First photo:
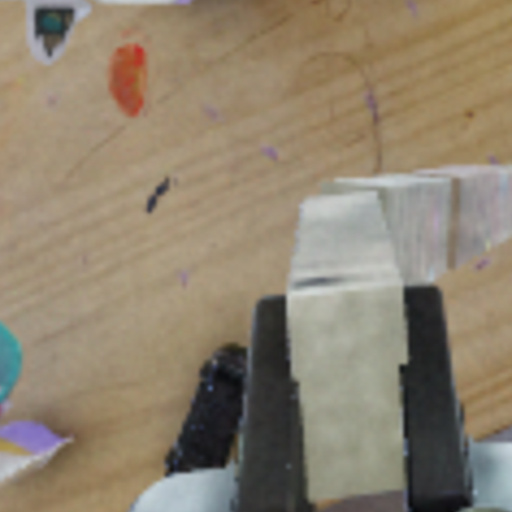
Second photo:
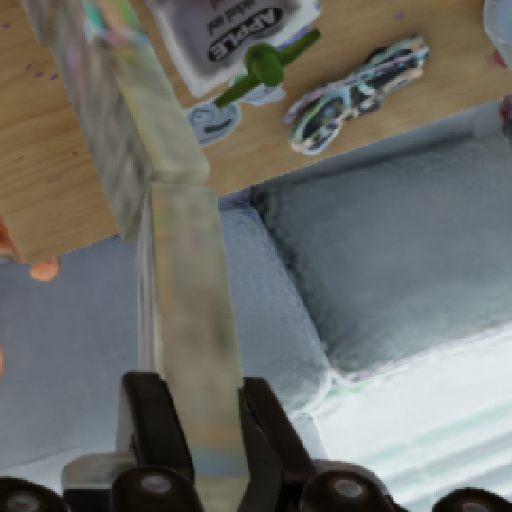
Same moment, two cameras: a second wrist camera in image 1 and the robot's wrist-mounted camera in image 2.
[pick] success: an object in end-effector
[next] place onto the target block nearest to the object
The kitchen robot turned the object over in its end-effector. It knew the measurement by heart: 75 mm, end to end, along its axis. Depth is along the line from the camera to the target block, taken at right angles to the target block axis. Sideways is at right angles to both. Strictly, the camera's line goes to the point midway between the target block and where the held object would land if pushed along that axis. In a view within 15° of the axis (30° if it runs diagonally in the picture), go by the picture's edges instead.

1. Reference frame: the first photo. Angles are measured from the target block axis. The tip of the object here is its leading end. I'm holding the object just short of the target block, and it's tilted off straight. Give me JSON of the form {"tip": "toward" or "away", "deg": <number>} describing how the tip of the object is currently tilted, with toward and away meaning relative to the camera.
{"tip": "away", "deg": 14}
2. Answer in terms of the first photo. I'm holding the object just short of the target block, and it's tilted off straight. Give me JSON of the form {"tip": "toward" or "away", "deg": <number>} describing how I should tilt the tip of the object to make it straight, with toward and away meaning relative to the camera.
{"tip": "toward", "deg": 14}
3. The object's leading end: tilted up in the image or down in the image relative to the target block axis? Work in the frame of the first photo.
Up
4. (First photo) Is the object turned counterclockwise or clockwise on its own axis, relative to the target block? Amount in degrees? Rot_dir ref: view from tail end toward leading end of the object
Counterclockwise, 8°
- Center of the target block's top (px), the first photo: (349, 246)
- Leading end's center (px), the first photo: (344, 258)
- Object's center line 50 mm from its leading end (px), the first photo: (350, 336)
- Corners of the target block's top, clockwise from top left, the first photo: (319, 180), (389, 185), (380, 314), (308, 307)
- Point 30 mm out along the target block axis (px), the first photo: (303, 261)
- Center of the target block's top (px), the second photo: (166, 207)
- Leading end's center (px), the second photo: (173, 226)
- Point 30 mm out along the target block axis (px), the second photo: (209, 311)
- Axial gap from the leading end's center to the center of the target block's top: 7 mm
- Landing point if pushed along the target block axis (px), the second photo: (163, 202)
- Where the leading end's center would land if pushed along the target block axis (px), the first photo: (354, 254)
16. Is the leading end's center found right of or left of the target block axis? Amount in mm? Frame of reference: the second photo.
0 mm
